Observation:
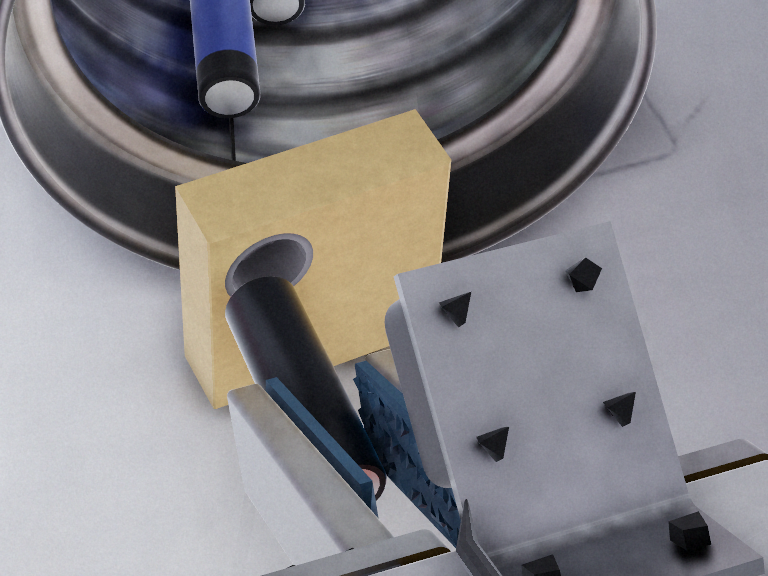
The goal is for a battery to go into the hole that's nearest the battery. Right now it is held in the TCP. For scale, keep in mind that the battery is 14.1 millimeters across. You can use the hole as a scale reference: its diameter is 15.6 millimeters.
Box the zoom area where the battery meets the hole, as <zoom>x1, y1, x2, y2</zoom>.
<zoom>160, 180, 450, 470</zoom>
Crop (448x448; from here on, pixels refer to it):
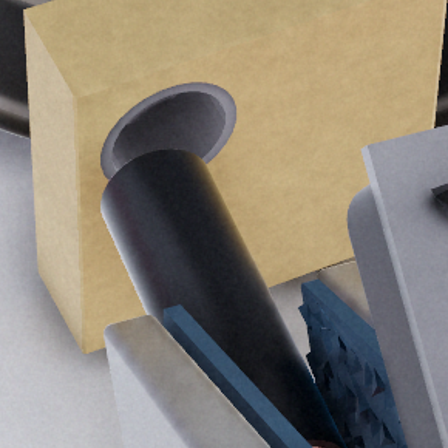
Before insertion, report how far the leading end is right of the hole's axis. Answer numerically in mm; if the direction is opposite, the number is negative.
-4.8
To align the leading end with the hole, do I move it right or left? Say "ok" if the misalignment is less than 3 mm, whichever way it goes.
Right
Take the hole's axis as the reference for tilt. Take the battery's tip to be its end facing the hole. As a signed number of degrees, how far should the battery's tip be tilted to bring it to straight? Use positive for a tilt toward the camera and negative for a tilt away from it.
+8°
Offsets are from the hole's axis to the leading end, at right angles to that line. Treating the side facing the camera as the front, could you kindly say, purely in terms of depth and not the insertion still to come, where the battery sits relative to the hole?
In front of it
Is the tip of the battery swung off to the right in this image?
Yes.
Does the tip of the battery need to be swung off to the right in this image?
No.
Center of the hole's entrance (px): (169, 137)
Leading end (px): (151, 182)
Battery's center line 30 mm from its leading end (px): (231, 353)
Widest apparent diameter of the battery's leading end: 111 px
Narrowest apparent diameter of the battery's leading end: 76 px
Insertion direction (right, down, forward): [-0.45, -0.69, 0.56]
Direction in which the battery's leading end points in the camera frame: [-0.35, -0.65, 0.67]
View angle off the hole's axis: 53°
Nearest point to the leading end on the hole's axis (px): (199, 187)
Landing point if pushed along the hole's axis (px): (121, 131)
